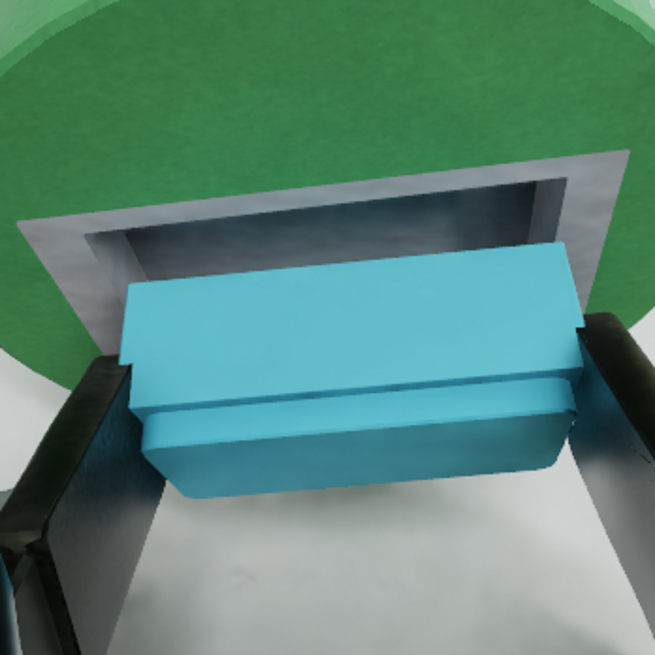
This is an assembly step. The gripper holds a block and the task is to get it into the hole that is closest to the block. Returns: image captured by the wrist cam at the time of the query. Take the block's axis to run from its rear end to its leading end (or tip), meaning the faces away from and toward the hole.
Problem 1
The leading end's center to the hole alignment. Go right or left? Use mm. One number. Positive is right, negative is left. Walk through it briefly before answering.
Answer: Leading end at x=351, y=312, hole at x=336, y=279
Gap along the axis ≈ 3.6 mm
Pushed straight in, it lands at x=350, y=293
Its miss has a component of 12.1 px right
Scale that way ≈ 6.16 px/mm
Offset = 12.1 / 6.16 = 2.0 mm
Answer: -2.0
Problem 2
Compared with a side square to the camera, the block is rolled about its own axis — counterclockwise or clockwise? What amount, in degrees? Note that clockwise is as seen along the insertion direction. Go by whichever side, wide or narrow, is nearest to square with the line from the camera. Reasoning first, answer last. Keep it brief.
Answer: Across its leading end, its midline runs from x=157, y=330 to x=549, y=293
Square to the camera, that would run from x=155, y=326 to x=548, y=298
So it's rolled about 3° counterclockwise
Answer: 3 degrees counterclockwise
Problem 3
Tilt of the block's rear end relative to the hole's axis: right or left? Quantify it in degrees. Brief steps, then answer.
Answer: Leading end at x=351, y=312
20 mm back along its center line: x=360, y=434
If it were straight, that would be at x=363, y=429
The difference has a component of 3.3 px left
At about 6.84 px/mm, that's 3.3 / 6.84 = 0.5 mm
Its rear end leans asin(0.5 / 20) = 1° that way, so its leading end points right
Answer: 1 degree left
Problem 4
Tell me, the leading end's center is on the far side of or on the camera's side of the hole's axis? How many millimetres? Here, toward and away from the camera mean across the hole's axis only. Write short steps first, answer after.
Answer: Leading end at x=351, y=312, hole at x=336, y=279
Gap along the axis ≈ 3.6 mm
Pushed straight in, it lands at x=350, y=293
Its miss has a component of 15.6 px away from the camera
Scale that way ≈ 3.45 px/mm
Offset = 15.6 / 3.45 = 4.5 mm
Answer: 4.5 mm to the far side
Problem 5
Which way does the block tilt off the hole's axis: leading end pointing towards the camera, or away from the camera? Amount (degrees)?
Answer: 5 degrees towards
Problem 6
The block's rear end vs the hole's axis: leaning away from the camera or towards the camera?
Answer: away
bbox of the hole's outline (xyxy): [82, 176, 568, 360]
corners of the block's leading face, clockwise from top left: x=127, y=283, x=563, y=241, x=538, y=336, x=183, y=369
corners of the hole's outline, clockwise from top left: x=82, y=233, x=568, y=176, x=540, y=315, x=154, y=360
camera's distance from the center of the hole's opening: 12.5 cm
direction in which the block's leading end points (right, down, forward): [-0.06, -0.82, 0.57]
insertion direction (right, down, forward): [-0.08, -0.77, 0.64]
